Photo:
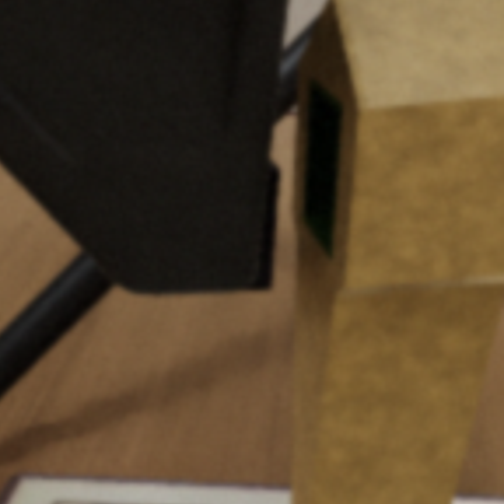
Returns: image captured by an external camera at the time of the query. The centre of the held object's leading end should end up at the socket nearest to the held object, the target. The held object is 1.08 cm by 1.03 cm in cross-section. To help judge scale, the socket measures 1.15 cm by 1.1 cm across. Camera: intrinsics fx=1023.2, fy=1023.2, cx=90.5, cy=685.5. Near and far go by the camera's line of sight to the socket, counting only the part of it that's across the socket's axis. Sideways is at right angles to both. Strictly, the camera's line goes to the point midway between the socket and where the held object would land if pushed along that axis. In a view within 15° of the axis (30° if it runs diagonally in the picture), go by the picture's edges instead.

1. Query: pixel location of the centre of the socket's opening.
(320, 167)
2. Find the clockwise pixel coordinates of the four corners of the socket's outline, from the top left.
(311, 85), (340, 112), (330, 251), (304, 214)
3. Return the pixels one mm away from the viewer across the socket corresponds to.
2.6
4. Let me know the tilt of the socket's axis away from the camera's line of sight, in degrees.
77
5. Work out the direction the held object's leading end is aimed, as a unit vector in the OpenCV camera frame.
[1.00, -0.06, 0.01]
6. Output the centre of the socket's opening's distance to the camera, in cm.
10.5 cm
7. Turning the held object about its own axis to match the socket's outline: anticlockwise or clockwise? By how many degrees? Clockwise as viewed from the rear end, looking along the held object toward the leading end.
0°
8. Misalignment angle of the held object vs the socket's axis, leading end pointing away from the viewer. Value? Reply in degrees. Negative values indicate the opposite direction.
0
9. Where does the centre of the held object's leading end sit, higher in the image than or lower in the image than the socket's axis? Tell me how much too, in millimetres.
4 mm lower
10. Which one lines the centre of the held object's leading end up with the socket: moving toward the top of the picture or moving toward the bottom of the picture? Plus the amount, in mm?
4 mm up
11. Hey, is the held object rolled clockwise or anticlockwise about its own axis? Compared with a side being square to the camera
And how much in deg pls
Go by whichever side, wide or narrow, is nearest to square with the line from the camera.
15° clockwise
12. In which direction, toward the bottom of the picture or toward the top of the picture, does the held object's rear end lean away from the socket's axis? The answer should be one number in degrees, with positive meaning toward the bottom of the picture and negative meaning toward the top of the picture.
-2
